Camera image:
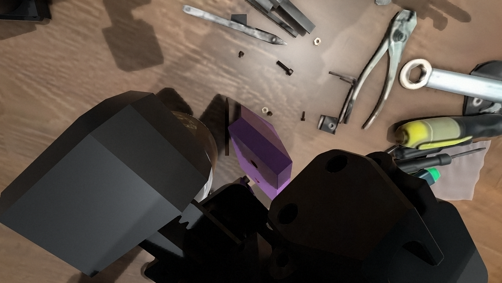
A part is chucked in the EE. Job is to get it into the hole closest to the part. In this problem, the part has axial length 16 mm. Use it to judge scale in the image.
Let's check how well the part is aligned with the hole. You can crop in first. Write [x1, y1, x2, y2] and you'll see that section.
[200, 120, 300, 220]
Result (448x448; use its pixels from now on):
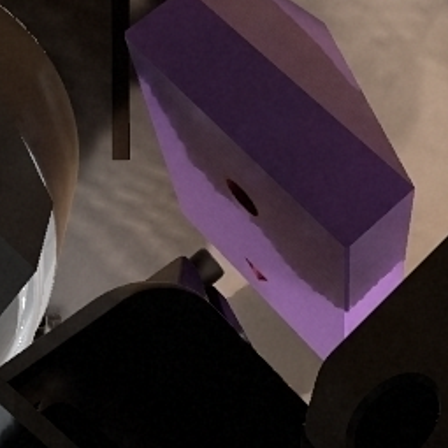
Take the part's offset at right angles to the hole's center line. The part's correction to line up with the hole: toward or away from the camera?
Away
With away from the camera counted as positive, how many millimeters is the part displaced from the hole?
-2.6 mm
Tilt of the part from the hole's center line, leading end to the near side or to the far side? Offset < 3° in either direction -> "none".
Near side
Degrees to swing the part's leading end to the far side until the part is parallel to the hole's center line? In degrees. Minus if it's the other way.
12
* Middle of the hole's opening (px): (242, 197)
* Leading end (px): (214, 259)
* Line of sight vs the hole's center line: 77°
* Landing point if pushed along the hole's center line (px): (263, 217)
